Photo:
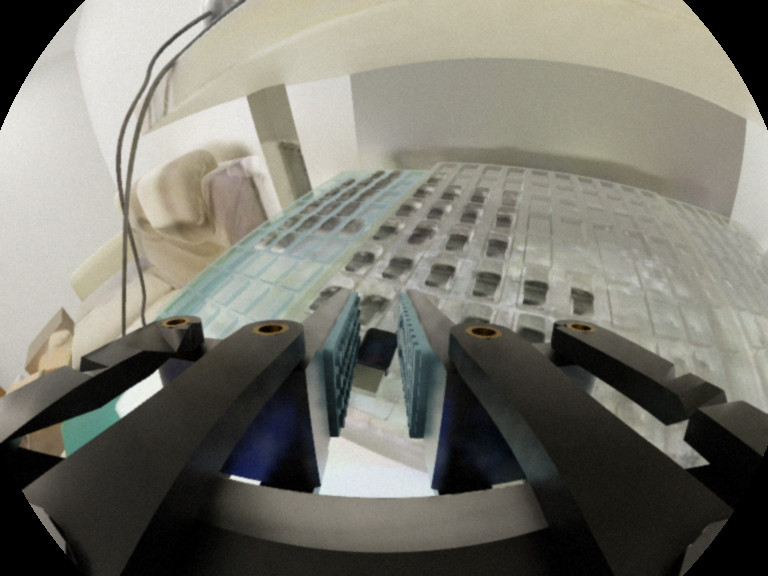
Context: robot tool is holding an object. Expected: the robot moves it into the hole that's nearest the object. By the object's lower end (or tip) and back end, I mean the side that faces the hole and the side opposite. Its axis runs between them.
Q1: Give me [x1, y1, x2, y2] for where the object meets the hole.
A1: [280, 320, 460, 500]
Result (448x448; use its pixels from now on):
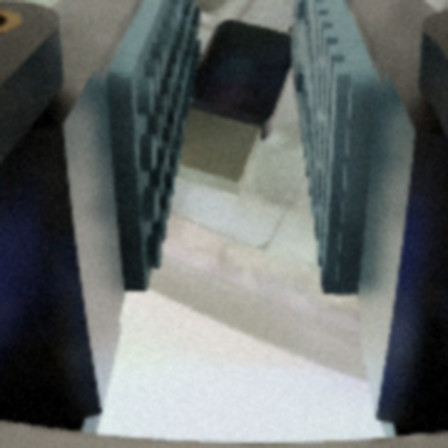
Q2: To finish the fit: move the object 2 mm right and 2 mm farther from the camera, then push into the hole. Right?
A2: Not yet. That move goes the wrong way. Swing the object's back end 9° left and 4° farther from the camera, pivoting on its lower end. Twist it 9° clockwise, as seen from its back end. Shift the object 2 mm right and 2 mm closer to the camera. Then guide it straight in.
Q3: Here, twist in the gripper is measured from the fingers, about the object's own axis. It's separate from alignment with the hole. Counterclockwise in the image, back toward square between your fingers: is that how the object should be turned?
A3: Yes
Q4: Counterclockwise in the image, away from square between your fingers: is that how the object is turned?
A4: No
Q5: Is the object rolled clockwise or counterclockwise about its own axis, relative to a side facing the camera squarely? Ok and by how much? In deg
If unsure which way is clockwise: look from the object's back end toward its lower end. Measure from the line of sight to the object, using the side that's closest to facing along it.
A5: Clockwise, 21°
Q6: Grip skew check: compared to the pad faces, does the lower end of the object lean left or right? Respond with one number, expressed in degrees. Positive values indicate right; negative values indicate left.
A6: 1
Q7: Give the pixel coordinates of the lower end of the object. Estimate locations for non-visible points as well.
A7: [233, 114]
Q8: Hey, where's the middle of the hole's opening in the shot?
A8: [257, 144]
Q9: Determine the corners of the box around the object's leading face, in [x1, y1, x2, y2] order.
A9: [169, 42, 296, 199]
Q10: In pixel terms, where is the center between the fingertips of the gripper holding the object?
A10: [246, 1]
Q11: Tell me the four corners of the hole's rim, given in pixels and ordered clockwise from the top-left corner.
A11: [253, 54], [350, 83], [262, 251], [157, 206]
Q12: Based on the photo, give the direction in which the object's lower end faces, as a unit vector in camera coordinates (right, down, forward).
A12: [-0.01, 0.75, 0.66]
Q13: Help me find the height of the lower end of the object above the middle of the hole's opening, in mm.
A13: 7 mm
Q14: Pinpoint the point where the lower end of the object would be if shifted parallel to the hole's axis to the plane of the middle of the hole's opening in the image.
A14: [241, 138]
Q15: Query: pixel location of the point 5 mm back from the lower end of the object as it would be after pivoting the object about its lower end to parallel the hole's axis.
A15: [227, 96]
